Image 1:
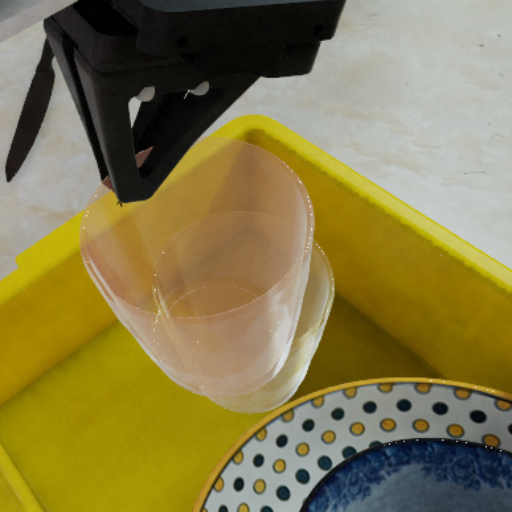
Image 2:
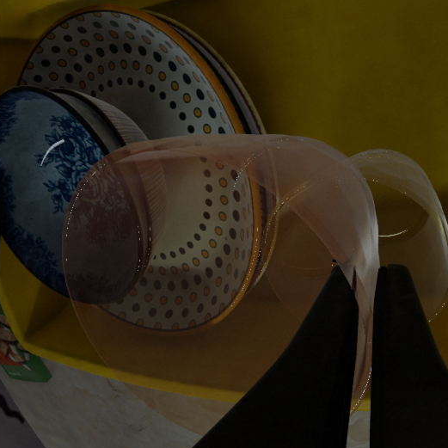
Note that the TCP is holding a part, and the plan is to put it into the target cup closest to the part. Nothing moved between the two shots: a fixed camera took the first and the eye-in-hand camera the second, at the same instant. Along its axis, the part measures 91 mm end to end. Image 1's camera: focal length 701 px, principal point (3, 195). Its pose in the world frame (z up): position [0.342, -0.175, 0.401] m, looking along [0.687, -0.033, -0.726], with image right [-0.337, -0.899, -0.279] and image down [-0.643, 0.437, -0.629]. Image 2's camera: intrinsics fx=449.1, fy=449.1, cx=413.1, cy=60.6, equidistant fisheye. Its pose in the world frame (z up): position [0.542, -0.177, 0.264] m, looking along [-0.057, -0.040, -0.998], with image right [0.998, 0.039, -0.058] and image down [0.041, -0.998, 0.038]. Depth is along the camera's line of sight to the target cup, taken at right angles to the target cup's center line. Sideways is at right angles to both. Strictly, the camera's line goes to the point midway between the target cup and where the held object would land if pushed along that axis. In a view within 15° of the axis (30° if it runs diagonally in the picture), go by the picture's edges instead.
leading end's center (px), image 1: (218, 334)
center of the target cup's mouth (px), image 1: (239, 278)
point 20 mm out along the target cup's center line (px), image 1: (237, 255)
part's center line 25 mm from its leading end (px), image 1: (212, 307)
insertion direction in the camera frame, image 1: [0.28, 0.63, 0.73]
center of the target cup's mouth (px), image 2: (355, 267)
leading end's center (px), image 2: (300, 210)
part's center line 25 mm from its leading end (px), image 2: (280, 230)
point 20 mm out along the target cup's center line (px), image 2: (346, 291)
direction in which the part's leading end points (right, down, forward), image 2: [0.04, 0.02, 1.00]
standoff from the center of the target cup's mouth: 2.4 mm
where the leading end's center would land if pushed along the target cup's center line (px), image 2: (302, 208)
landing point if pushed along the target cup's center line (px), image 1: (219, 336)

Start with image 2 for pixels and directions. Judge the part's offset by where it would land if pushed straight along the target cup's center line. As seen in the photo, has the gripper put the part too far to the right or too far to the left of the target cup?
It has put it too far to the left.

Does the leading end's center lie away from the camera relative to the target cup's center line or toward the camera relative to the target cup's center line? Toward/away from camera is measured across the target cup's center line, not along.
toward

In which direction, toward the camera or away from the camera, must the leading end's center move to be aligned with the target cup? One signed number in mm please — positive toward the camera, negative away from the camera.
-12.0

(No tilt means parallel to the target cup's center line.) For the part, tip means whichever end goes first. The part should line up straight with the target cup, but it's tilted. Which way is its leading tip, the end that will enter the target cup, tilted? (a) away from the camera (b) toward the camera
a

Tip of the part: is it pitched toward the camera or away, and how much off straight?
Away, 3°
